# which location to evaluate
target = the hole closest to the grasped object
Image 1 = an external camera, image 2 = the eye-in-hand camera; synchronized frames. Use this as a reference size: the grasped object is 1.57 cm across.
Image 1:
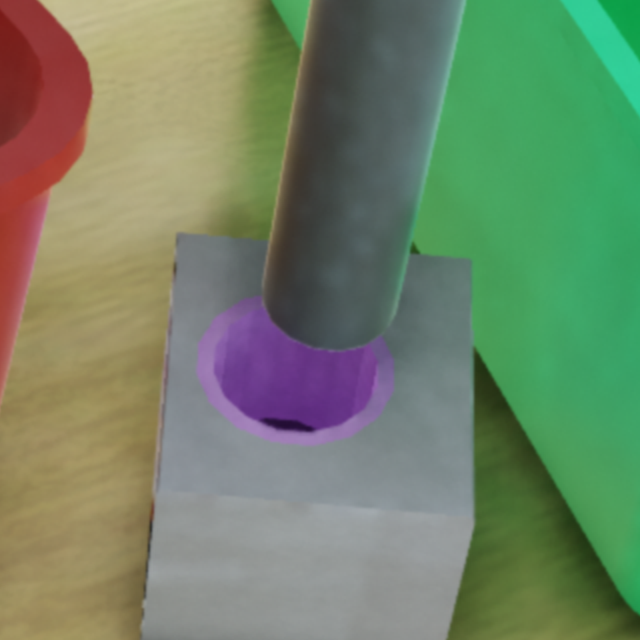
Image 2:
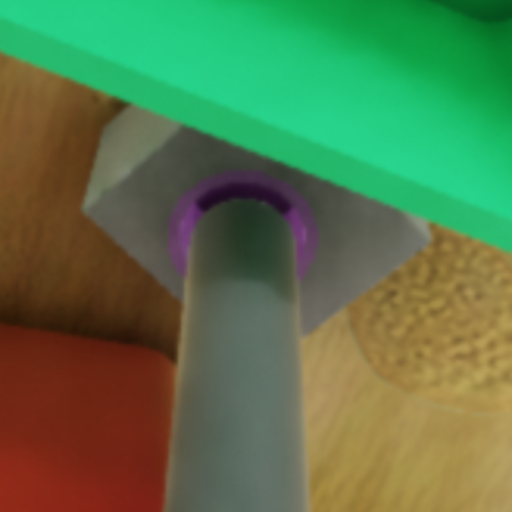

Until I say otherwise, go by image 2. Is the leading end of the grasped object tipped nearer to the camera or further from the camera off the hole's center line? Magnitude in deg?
Further, 1°
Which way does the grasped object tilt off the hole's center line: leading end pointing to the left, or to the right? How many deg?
0°
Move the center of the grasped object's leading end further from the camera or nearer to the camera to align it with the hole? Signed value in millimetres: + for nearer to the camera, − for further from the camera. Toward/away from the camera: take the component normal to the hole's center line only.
-3.8
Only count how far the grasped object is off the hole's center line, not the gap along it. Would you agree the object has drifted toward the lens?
Yes
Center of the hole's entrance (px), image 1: (295, 366)
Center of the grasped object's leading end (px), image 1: (327, 306)
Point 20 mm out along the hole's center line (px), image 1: (313, 254)
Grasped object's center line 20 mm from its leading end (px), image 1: (350, 188)
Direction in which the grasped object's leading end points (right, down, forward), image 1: [-0.10, 0.65, 0.75]
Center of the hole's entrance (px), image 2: (242, 238)
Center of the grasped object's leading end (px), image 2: (242, 241)
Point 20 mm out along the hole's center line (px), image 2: (239, 303)
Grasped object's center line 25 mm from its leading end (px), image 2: (240, 325)
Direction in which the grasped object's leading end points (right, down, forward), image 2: [0.04, -0.46, 0.89]
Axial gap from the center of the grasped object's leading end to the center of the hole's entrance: 8.2 mm
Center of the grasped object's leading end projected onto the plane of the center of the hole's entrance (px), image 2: (243, 217)
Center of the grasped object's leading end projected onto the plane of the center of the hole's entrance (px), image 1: (319, 351)
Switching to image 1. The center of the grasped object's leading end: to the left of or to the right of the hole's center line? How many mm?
Right, 2.5 mm
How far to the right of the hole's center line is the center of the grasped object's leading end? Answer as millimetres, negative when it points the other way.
2.5
